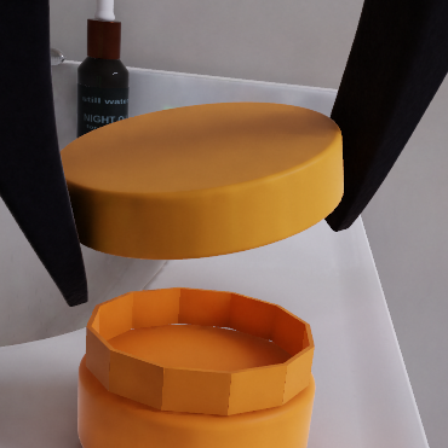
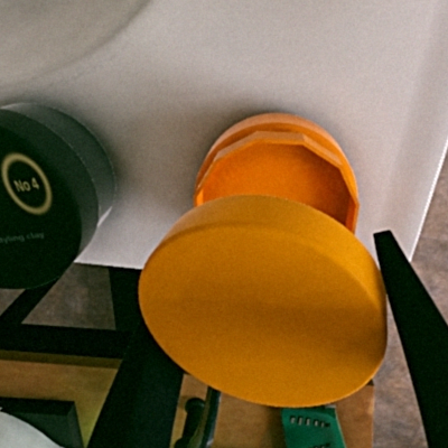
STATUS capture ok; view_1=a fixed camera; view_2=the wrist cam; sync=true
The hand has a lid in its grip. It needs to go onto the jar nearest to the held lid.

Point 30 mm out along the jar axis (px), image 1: [210, 224]
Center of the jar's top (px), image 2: [275, 220]
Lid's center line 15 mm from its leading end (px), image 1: [196, 146]
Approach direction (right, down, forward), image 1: [-0.10, 0.90, 0.43]
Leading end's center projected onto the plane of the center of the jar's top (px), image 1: [194, 334]
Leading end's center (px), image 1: [204, 201]
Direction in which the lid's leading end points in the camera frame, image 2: [0.24, -0.55, 0.80]
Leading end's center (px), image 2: [266, 293]

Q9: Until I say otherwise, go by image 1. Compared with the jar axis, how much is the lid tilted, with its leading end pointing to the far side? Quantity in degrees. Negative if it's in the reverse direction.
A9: 7

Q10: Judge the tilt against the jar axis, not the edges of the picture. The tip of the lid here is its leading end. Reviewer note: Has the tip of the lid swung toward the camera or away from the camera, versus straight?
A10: The tip has swung 7° away from the camera.
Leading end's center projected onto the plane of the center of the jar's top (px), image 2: [269, 237]

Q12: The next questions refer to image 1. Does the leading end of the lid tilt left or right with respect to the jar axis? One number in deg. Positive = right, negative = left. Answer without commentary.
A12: 11

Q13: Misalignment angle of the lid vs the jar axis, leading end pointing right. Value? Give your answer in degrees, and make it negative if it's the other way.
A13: 11
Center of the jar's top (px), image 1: [202, 324]

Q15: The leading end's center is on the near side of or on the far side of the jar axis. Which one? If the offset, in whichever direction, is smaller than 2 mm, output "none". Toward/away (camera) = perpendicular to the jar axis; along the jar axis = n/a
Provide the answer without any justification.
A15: Near side

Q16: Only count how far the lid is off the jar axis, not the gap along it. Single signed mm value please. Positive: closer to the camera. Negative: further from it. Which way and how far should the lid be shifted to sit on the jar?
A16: -8
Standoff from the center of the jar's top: 38 mm

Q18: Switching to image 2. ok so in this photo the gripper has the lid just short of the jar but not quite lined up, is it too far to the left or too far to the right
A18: too far to the left

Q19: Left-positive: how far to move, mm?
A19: -2 mm
